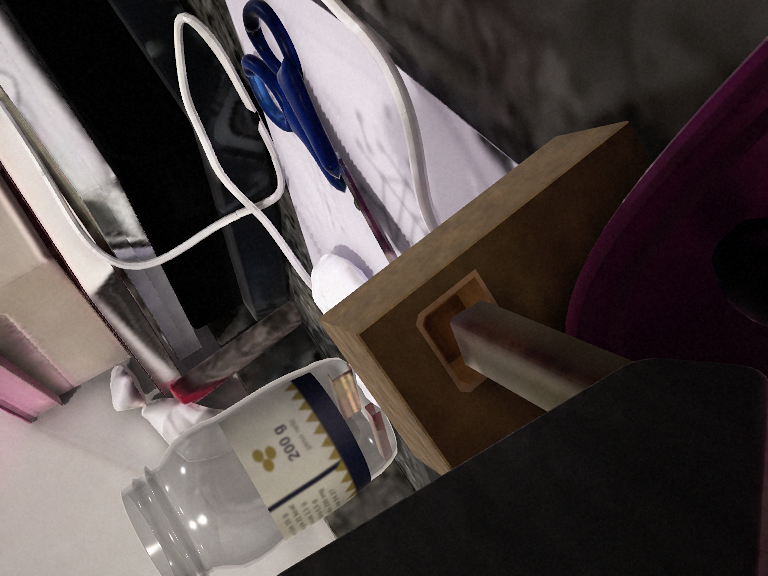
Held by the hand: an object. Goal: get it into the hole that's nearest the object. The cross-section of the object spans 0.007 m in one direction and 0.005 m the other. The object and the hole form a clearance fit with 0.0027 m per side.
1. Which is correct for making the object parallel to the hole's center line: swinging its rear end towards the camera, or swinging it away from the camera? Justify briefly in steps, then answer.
Leading end at (474, 334)
20 mm back along its center line: (581, 386)
If it were straight, that would be at (570, 359)
The difference has a component of 18.8 px away from the camera
At about 8.61 px/mm, that's 18.8 / 8.61 = 2.2 mm
Its rear end leans asin(2.2 / 20) = 6° that way, so its leading end points towards the camera
=> Towards

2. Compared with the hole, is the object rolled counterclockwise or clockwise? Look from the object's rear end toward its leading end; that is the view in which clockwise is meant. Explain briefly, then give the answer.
Across its leading end, its midline runs from (457, 343) to (490, 324)
Matched to the hole, that would run from (458, 346) to (489, 321)
So it's rolled about 9° clockwise
=> Clockwise

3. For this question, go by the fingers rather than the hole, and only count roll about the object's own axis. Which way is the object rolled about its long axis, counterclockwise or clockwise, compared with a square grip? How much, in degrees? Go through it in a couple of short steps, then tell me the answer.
Across its leading end, its midline runs from (457, 343) to (490, 324)
Square in the fingers, that would run from (458, 346) to (489, 322)
So it's rolled about 8° clockwise
=> Clockwise, 8 degrees

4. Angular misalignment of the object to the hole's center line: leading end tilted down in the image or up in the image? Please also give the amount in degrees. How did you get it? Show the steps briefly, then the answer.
Leading end at (474, 334)
20 mm back along its center line: (581, 386)
If it were straight, that would be at (570, 359)
The difference has a component of 23.2 px down in the image
At about 10.31 px/mm, that's 23.2 / 10.31 = 2.3 mm
Its rear end leans asin(2.3 / 20) = 7° that way, so its leading end points up in the image
=> Up, 7 degrees

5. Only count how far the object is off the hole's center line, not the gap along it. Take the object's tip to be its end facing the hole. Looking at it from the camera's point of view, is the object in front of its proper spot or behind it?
front

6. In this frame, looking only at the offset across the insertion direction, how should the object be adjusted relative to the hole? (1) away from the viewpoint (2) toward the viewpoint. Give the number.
1

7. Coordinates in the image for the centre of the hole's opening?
(469, 333)

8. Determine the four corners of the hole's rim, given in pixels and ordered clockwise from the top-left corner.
(419, 320), (474, 276), (517, 345), (465, 389)

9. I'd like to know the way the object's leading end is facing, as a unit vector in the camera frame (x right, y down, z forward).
[-0.41, -0.20, 0.89]

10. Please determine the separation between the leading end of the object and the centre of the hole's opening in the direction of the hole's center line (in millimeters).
13.8 mm

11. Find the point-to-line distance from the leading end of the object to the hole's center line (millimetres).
6.7 mm
